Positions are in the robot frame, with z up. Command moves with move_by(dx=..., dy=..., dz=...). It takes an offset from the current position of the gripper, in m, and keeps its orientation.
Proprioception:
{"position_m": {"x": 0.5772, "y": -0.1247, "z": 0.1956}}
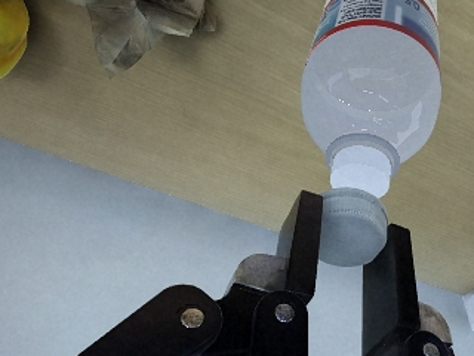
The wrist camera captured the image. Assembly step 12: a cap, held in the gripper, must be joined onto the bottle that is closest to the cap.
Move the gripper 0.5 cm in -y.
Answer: move_by(dx=0.0000, dy=-0.0050, dz=0.0000)

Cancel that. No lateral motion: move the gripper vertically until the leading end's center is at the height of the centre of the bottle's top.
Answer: move_by(dx=0.0000, dy=0.0000, dz=-0.0160)
